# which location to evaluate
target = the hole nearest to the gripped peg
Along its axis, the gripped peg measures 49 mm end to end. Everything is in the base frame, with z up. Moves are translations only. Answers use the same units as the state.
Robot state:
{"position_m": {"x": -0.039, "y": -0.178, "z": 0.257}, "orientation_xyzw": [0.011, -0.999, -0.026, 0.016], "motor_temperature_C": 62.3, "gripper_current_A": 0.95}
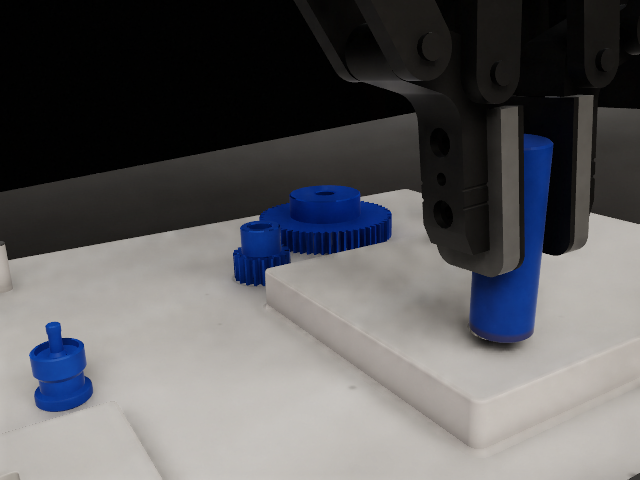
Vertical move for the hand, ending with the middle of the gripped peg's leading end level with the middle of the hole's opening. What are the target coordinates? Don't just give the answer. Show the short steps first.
Now at {"x": -0.039, "y": -0.178, "z": 0.257}
Move by {"x": 0.000, "y": 0.000, "z": -0.004}
x: -0.039 + 0.000 = -0.039
y: -0.178 + 0.000 = -0.178
z: 0.257 - 0.004 = 0.253
Answer: {"x": -0.039, "y": -0.178, "z": 0.253}
